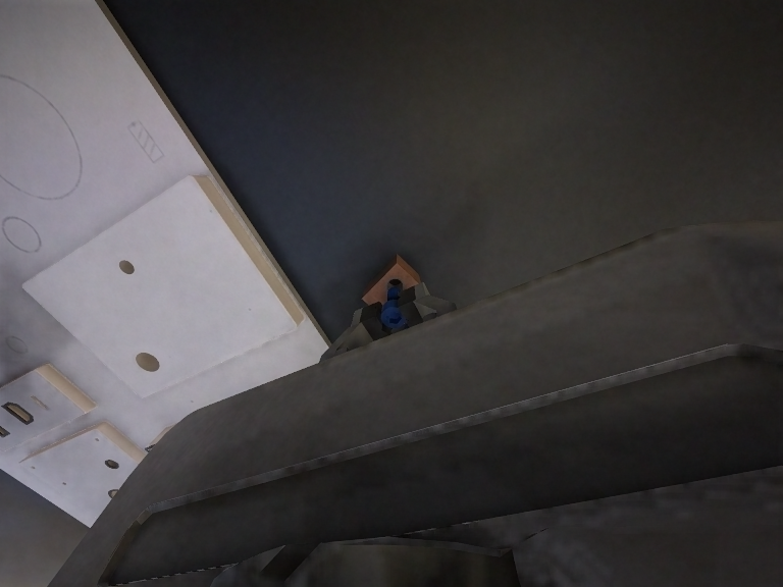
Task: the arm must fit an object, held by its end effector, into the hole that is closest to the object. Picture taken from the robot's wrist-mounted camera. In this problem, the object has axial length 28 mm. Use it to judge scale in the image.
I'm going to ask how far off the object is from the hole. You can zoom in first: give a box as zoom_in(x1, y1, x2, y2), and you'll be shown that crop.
zoom_in(340, 260, 450, 370)
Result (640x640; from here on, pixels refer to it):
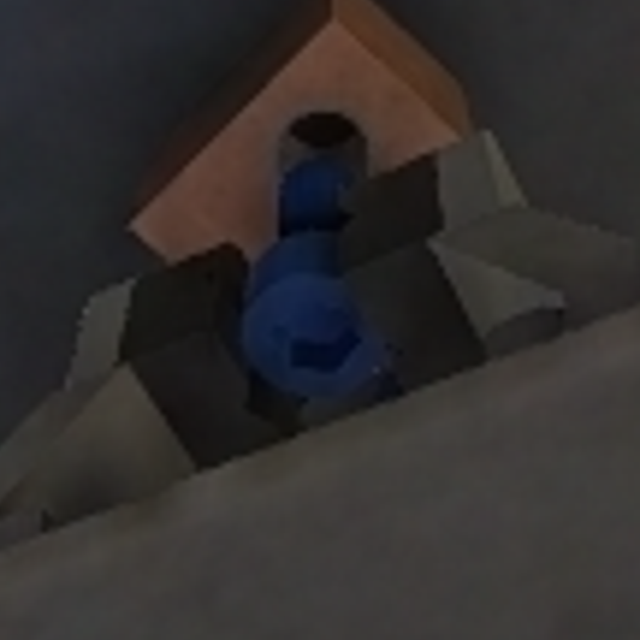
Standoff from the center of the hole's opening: 1.7 mm
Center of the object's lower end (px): [319, 192]
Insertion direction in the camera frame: [0.03, -0.36, 0.93]
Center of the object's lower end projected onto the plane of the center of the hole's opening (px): [319, 186]

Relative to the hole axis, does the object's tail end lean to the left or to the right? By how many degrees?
0°
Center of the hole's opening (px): [321, 156]
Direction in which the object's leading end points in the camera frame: [0.04, -0.46, 0.89]
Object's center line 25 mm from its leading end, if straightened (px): [314, 294]
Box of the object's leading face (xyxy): [280, 156, 359, 226]
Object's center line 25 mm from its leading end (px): [311, 321]

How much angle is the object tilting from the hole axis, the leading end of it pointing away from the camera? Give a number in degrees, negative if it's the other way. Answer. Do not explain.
-6

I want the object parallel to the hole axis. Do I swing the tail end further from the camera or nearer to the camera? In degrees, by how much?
Nearer, 6°

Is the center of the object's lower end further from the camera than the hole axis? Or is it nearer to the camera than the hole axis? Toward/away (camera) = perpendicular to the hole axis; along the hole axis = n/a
Further

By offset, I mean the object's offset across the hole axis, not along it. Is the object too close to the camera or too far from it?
Too far
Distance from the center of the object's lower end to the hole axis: 3.3 mm
